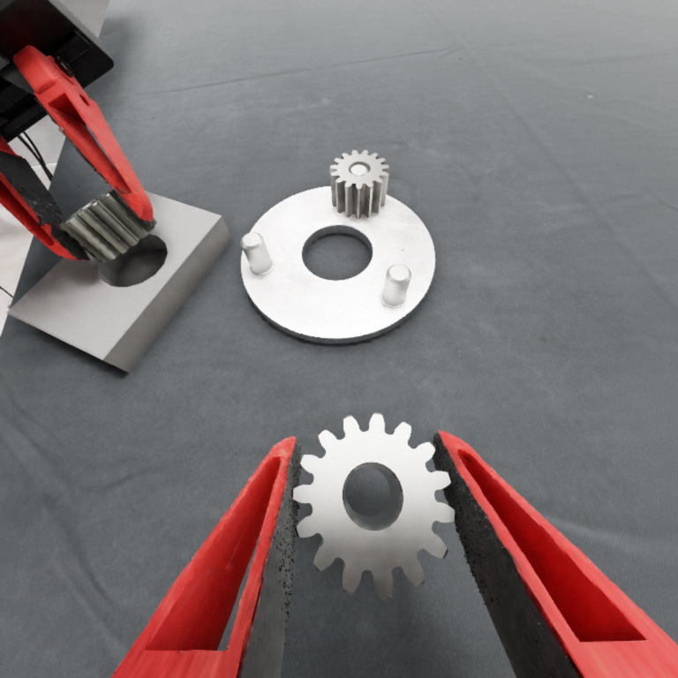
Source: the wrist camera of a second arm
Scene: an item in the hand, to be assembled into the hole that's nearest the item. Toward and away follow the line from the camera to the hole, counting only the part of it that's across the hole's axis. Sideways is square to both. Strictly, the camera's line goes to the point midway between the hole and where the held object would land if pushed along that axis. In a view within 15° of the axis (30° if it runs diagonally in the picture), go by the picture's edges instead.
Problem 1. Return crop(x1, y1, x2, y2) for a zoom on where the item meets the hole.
crop(80, 210, 210, 340)
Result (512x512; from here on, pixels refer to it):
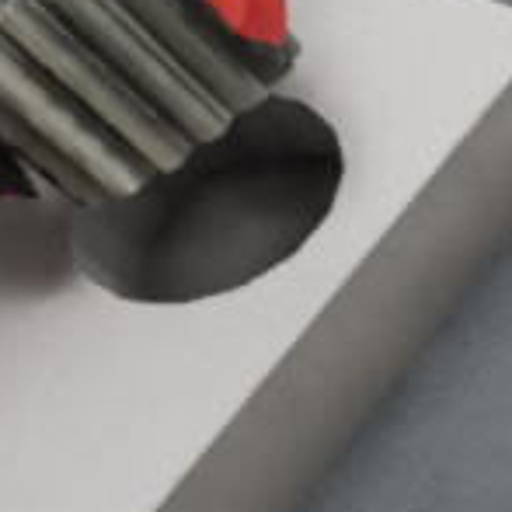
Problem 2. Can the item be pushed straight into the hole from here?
No. Swing the item's back end 4 degrees to the right and 27 degrees toward the viewer, pivoting on its leading end. Move the item 6 mm to the left and 2 mm toward the viewer. Then guide it straight in.
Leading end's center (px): x=194, y=124
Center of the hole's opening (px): x=207, y=193
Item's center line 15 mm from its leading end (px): x=107, y=42
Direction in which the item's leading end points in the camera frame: [0.40, 0.61, 0.68]
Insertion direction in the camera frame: [0.04, 0.43, 0.90]
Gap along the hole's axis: 10 mm
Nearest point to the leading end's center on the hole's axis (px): x=165, y=150
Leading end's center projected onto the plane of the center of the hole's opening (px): x=234, y=167
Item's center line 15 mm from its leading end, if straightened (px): x=126, y=51
